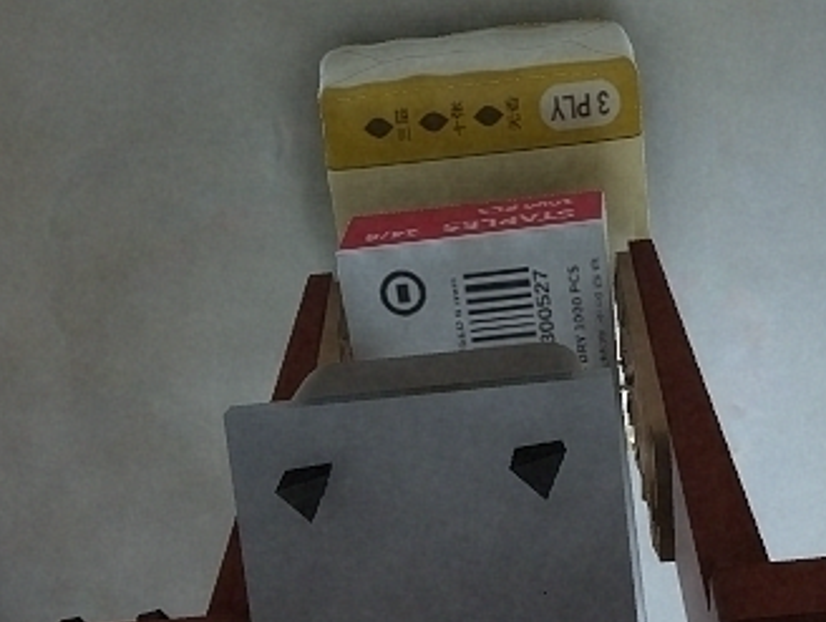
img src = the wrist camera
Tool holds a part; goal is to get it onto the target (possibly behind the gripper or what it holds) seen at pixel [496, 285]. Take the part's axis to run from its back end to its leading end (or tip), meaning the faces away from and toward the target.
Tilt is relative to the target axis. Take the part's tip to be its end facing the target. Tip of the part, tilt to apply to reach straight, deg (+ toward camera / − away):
4°
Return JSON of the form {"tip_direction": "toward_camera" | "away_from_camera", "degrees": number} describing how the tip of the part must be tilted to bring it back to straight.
{"tip_direction": "toward_camera", "degrees": 4}
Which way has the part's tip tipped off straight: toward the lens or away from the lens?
Away from the lens, by 4°.
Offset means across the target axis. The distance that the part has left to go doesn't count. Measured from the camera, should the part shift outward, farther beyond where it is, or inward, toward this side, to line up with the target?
Inward
